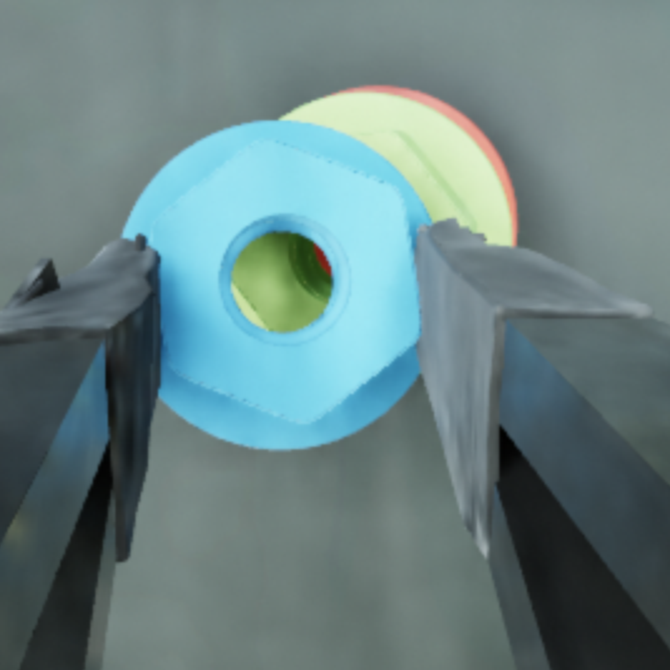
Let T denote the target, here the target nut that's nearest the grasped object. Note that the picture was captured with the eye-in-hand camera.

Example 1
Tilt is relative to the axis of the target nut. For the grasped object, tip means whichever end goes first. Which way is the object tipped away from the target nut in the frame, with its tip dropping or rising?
dropping
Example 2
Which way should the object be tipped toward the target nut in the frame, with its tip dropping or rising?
rising
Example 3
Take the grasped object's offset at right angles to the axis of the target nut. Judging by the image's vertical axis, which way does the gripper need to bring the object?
Up
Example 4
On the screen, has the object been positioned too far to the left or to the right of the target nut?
It has been positioned too far to the left.
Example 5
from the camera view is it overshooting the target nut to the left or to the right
to the left
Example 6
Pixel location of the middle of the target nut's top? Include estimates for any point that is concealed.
(344, 250)
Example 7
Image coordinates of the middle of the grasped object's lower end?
(278, 284)
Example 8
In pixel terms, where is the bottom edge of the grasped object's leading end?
(278, 449)
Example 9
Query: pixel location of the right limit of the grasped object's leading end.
(443, 292)
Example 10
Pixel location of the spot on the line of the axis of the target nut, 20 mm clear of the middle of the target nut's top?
(309, 273)
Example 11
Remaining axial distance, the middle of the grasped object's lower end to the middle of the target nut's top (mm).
Can't tell exactly from nearly end-on: probably 0 to 18 mm. A side view would settle it.
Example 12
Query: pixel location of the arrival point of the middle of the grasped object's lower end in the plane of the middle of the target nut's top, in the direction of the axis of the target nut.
(296, 273)
